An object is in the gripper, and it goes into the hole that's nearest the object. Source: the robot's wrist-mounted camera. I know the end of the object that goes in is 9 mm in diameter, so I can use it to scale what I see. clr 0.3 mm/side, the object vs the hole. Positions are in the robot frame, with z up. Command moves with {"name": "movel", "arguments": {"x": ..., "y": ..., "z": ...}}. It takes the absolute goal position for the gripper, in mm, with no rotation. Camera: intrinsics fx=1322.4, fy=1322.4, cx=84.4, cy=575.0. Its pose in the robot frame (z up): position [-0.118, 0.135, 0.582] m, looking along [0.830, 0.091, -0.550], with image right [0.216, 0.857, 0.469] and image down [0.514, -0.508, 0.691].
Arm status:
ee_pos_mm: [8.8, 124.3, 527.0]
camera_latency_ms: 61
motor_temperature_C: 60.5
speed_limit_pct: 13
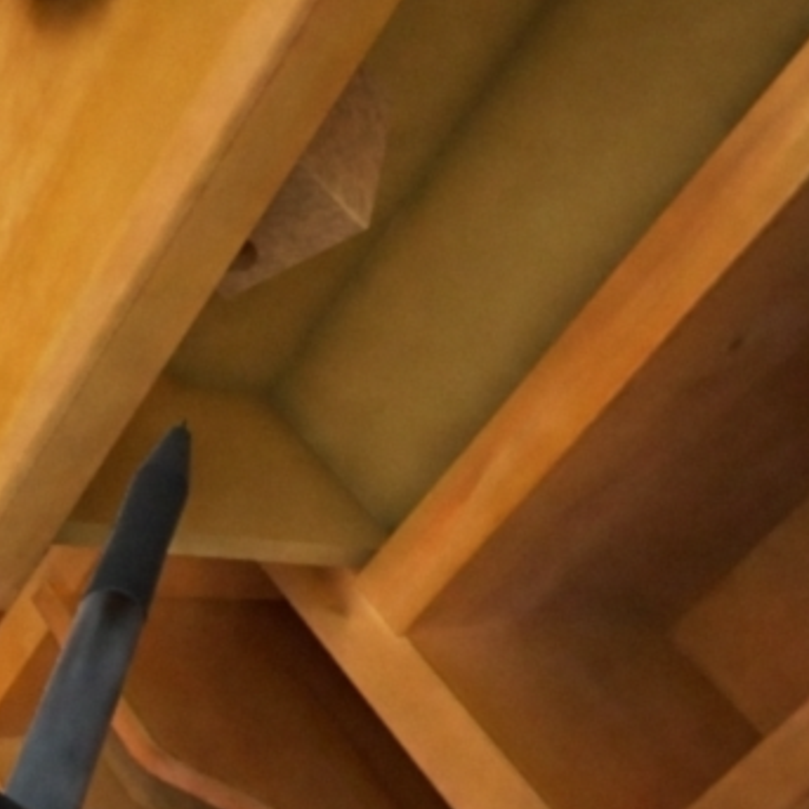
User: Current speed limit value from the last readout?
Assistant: 13%
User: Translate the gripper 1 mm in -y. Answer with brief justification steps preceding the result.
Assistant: Now at [8.8, 124.3, 527.0]
Move by [0.0, -1.0, 0.0]
x: 8.8 + 0.0 = 8.8
y: 124.3 - 1.0 = 123.3
z: 527.0 + 0.0 = 527.0
Final answer: {"name": "movel", "arguments": {"x": 8.8, "y": 123.3, "z": 527.0}}
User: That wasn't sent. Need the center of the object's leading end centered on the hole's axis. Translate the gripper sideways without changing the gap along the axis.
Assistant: {"name": "movel", "arguments": {"x": 12.3, "y": 123.7, "z": 526.4}}
